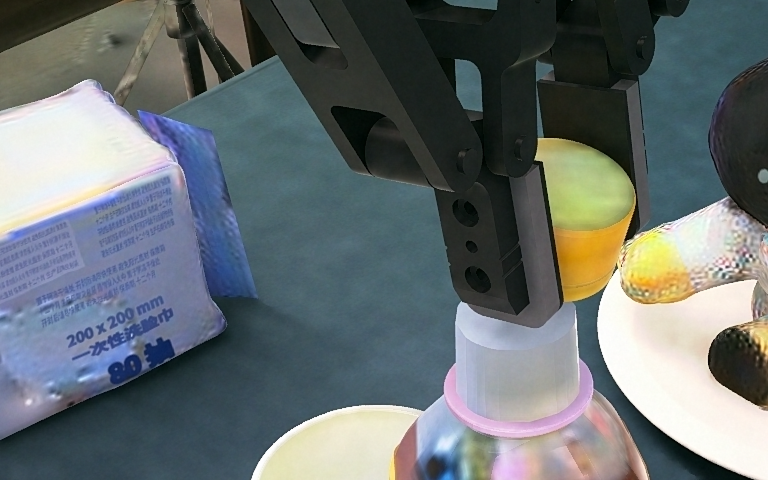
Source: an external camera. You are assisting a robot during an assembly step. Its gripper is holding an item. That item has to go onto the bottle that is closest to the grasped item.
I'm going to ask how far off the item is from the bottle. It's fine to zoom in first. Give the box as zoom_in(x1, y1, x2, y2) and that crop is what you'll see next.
zoom_in(360, 80, 660, 380)
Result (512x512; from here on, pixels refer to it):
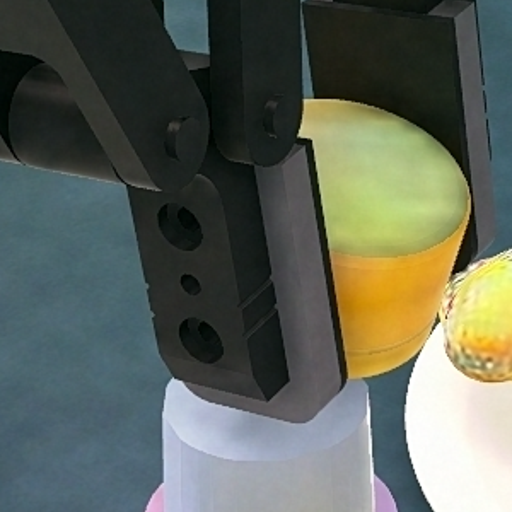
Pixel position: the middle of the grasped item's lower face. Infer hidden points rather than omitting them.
(313, 293)
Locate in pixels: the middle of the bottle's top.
(265, 399)
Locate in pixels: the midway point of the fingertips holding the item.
(336, 279)
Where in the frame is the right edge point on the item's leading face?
(433, 309)
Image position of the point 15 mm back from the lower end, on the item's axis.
(338, 208)
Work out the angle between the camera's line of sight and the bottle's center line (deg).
54.8
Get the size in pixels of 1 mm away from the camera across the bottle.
4.5
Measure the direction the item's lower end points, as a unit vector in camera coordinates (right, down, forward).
[-0.14, 0.73, 0.67]
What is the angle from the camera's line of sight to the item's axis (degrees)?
48.8
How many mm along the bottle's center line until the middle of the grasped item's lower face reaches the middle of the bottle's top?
8.9 mm
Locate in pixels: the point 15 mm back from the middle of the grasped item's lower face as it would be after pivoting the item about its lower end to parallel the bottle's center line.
(309, 195)
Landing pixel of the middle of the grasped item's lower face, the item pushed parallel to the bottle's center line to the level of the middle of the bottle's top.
(315, 349)
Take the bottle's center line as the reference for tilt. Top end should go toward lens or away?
away
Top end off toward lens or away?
toward
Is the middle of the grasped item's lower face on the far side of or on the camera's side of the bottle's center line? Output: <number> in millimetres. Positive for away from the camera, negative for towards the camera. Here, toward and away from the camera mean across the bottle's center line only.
11.0
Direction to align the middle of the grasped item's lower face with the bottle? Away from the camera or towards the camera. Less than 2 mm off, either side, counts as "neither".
Towards
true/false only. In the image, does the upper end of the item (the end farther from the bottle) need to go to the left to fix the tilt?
true
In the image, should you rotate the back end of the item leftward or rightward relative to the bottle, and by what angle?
Leftward, 13.9°
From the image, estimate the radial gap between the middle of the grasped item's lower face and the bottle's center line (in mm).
13.0
